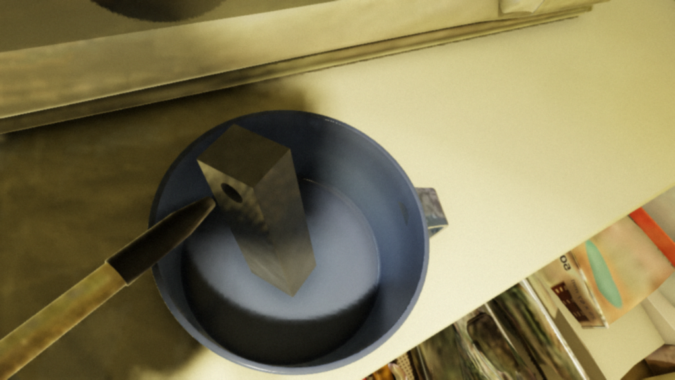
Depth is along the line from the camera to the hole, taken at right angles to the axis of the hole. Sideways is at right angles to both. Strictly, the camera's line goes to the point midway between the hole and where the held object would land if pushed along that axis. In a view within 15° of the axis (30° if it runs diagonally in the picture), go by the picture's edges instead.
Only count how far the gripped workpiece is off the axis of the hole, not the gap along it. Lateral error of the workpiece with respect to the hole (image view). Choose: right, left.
Left
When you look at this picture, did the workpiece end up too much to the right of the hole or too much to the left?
left
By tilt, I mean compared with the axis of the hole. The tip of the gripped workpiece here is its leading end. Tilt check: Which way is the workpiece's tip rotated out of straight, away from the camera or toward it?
The tip is rotated 5° away from the camera.
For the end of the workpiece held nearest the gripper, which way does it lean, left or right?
left
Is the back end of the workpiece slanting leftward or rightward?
It slants leftward.
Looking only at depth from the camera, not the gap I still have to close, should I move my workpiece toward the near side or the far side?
Toward the far side.
